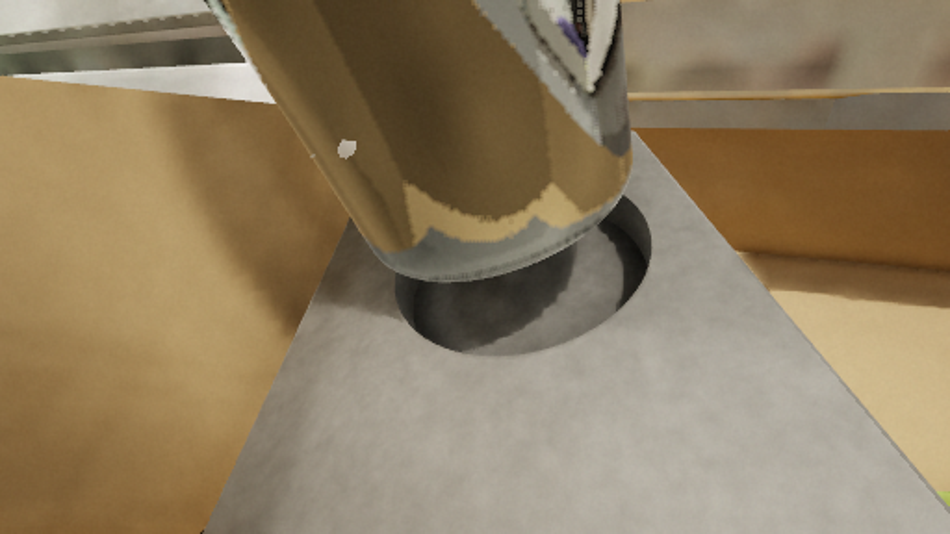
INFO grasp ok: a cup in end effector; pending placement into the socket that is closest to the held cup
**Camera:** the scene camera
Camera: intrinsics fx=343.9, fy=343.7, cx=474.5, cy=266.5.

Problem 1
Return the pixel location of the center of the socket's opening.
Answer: (511, 245)
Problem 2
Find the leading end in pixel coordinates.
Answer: (500, 216)
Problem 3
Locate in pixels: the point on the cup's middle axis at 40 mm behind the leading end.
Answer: (431, 20)
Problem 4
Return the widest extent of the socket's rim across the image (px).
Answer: 262 px
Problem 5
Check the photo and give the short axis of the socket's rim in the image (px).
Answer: 172 px
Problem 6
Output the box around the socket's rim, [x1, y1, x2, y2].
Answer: [394, 175, 651, 355]
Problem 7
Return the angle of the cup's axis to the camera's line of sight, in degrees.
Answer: 65°
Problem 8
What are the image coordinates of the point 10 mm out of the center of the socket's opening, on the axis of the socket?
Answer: (501, 211)
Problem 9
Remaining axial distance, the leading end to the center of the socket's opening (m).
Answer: 0.0063 m
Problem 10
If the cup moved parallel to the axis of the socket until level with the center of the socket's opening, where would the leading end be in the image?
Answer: (506, 236)
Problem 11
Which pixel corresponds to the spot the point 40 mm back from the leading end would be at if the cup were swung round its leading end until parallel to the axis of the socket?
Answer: (441, 17)
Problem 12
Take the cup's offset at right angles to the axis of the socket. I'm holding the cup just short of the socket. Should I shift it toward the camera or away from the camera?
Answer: I should shift it toward the camera.
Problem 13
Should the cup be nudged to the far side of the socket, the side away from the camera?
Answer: No
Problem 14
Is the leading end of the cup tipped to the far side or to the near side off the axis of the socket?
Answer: Near side
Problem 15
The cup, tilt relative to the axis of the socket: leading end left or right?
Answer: Right
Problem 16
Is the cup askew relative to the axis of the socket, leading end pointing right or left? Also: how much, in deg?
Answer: Right, 3°
